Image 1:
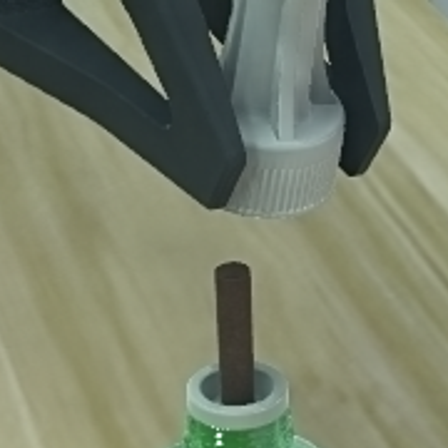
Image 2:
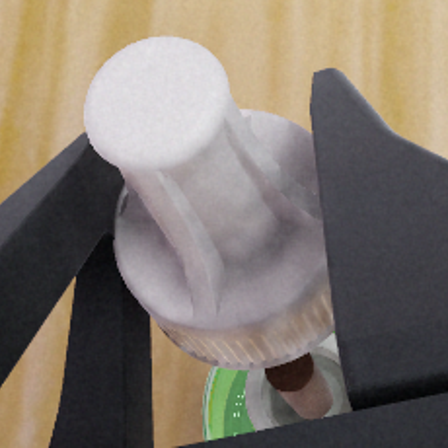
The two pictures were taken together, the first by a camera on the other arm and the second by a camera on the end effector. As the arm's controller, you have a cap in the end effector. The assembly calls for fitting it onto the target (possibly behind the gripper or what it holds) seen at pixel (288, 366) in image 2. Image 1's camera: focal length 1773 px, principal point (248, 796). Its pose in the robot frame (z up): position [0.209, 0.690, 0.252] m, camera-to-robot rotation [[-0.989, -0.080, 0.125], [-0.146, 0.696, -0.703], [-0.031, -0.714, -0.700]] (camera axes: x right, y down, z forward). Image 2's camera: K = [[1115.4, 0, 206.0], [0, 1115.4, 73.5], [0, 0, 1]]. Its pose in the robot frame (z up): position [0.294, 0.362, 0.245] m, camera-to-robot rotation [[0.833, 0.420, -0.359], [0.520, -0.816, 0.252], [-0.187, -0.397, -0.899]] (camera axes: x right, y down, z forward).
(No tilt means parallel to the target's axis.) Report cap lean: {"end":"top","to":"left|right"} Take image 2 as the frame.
{"end":"top","to":"left"}
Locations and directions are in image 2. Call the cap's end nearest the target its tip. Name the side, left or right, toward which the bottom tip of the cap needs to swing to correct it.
left
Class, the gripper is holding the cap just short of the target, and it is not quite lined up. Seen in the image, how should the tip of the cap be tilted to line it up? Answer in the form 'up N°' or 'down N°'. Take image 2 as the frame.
up 9°
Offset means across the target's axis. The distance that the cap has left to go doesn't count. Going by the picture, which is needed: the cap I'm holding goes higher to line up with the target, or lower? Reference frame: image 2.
lower
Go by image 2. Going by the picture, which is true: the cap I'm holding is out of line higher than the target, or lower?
higher
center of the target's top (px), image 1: (232, 269)
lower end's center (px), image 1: (256, 173)
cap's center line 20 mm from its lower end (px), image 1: (270, 70)
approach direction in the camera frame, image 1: [0.03, 0.71, 0.70]
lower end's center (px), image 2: (253, 257)
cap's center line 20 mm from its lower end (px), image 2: (209, 188)
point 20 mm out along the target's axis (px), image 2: (269, 340)
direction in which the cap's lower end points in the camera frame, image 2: [0.28, 0.53, 0.80]
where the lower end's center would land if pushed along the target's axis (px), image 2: (277, 297)
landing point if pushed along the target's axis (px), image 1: (259, 290)
